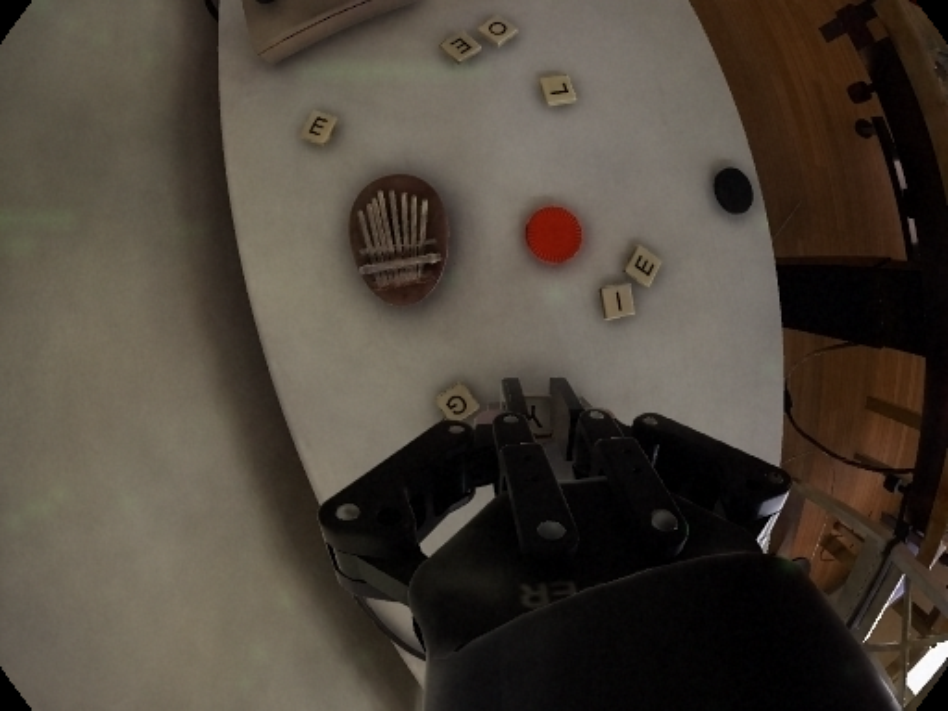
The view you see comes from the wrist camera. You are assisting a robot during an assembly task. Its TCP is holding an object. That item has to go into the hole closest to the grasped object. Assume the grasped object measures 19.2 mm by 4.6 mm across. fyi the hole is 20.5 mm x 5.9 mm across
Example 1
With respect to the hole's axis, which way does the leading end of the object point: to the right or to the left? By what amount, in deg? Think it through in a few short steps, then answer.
Leading end at (530, 432)
10 mm back along its center line: (531, 413)
If it were straight, that would be at (530, 412)
The difference has a component of 1.2 px to the right
At about 2.19 px/mm, that's 1.2 / 2.19 = 0.5 mm
Its rear end leans asin(0.5 / 10) = 3° that way, so its leading end points to the left
Answer: 3° left
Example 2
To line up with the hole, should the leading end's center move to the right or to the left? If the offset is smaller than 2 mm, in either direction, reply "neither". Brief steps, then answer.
Leading end at (530, 432), hole at (531, 436)
Gap along the axis ≈ 1.6 mm
Pushed straight in, it lands at (530, 435)
Its miss has a component of 1.4 px to the left
Scale that way ≈ 2.15 px/mm
Offset = 1.4 / 2.15 = 0.7 mm
Answer: neither
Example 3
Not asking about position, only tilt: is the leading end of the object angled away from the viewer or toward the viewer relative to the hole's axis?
Away
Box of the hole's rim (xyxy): [509, 432, 554, 440]
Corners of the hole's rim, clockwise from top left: (509, 435), (552, 432), (554, 437), (510, 440)
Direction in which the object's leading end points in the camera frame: [0.00, 0.95, 0.30]
